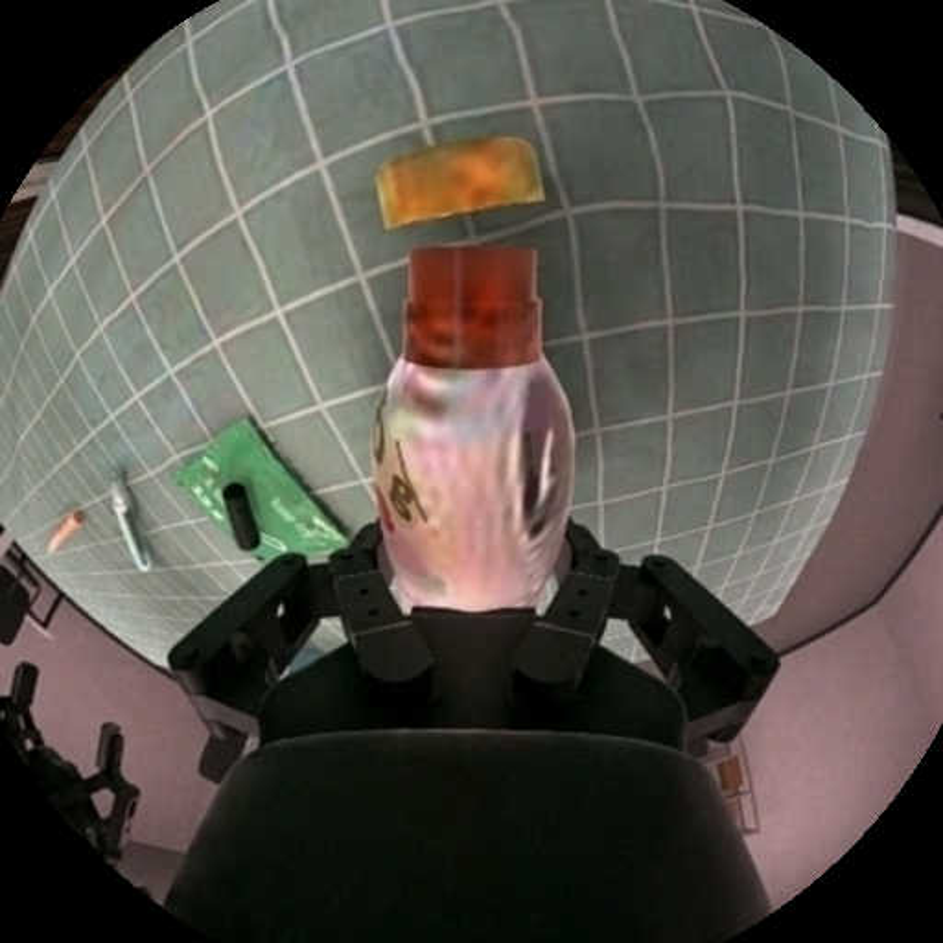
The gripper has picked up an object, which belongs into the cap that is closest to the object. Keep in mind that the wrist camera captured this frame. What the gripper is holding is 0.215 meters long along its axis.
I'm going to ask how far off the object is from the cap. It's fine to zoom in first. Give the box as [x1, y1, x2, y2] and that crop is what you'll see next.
[220, 80, 740, 600]
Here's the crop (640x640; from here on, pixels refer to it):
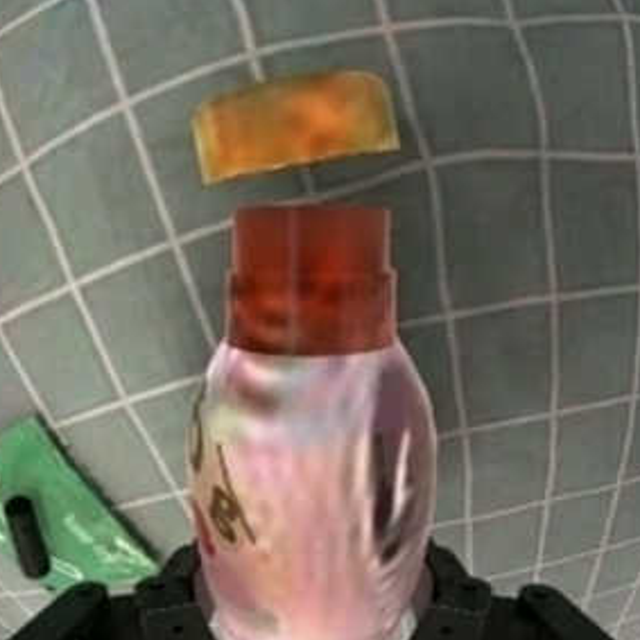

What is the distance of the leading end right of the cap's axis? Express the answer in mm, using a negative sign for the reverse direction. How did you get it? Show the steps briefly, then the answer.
Leading end at [310, 206], cap at [301, 161]
Gap along the axis ≈ 10.9 mm
Pushed straight in, it lands at [301, 161]
Its miss has a component of 0.1 px right
Scale that way ≈ 4.66 px/mm
Offset = 0.1 / 4.66 = 0.0 mm
Answer: 0.0

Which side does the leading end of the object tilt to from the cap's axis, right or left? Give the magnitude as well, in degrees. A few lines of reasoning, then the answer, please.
Leading end at [310, 206]
50 mm back along its center line: [313, 411]
If it were straight, that would be at [346, 397]
The difference has a component of 34.5 px left
At about 3.87 px/mm, that's 34.5 / 3.87 = 8.9 mm
Its rear end leans asin(8.9 / 50) = 10° that way, so its leading end points right
Answer: right, 10°

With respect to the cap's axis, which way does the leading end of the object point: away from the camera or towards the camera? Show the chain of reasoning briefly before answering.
If it were straight, the object would be seen about 94° from end-on
It's seen about 86° from end-on
Its rear end leans 94 - 86 = 8° towards the camera, so its leading end points away from the camera
Answer: away
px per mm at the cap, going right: 4.7
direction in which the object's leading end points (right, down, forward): [-0.01, -0.86, -0.52]
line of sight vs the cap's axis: 88°
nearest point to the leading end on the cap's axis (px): [310, 207]
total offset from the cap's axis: 0.4 mm
